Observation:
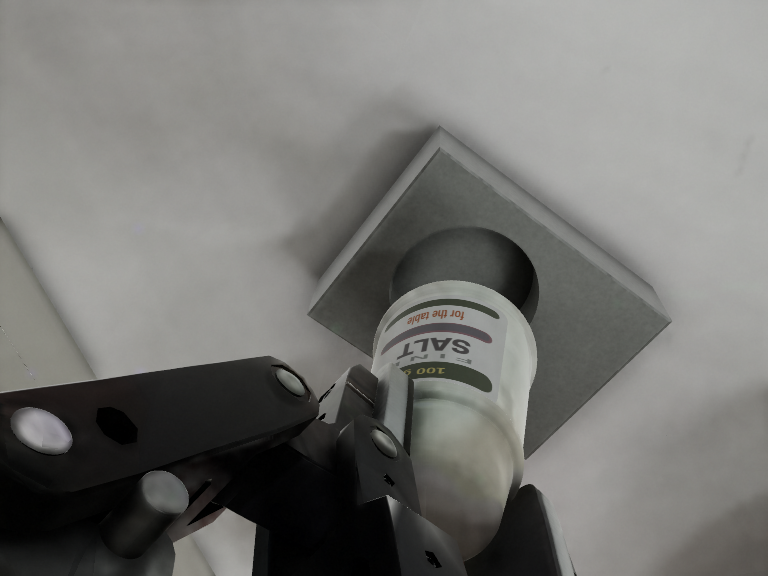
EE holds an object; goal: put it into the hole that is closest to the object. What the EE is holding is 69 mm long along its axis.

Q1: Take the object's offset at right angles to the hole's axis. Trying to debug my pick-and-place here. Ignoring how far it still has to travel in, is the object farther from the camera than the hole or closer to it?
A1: Farther

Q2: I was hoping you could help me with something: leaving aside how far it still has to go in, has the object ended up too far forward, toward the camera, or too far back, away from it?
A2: back

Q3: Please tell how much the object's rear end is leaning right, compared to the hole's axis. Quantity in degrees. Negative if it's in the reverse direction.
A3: -5

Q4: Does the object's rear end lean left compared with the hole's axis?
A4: Yes

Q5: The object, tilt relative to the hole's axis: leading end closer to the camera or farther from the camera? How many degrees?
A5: Farther, 2 deg

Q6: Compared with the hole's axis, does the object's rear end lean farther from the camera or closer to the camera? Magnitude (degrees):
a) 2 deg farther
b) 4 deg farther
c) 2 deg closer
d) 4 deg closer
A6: c

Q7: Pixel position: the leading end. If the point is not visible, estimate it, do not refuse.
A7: (454, 353)

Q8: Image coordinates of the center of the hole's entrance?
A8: (463, 295)

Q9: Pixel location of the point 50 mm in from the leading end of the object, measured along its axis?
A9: (436, 463)

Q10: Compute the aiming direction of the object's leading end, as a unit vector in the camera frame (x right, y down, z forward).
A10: [0.16, -0.41, 0.90]

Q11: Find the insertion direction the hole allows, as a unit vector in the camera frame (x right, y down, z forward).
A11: [0.06, -0.43, 0.90]

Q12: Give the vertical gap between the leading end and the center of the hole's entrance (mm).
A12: 27.1 mm

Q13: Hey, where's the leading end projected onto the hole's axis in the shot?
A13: (466, 339)

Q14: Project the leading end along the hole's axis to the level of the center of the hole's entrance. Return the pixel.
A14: (452, 308)
